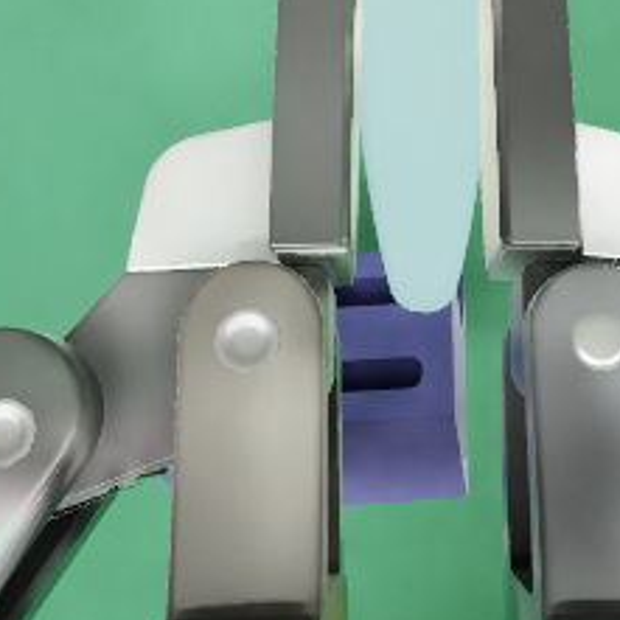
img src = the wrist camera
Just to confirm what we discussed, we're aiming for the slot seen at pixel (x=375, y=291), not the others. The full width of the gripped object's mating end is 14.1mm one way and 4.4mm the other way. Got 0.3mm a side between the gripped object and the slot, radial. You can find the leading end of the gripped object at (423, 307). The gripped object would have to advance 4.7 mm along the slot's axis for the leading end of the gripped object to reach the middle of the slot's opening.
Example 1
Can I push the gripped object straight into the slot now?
No. Tilt the gripped object's rear end 6 deg left and 4 deg towards the camera, pivoting on its leading end. Twist it 2 deg counterclockwise, as seen from its rear end. Move the gripped object 7 mm left and 8 mm away from the camera. Then slide it straight in.
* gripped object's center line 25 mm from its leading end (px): (423, 196)
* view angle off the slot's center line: 32 deg
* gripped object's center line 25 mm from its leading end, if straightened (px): (406, 209)
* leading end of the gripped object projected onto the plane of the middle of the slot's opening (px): (426, 323)
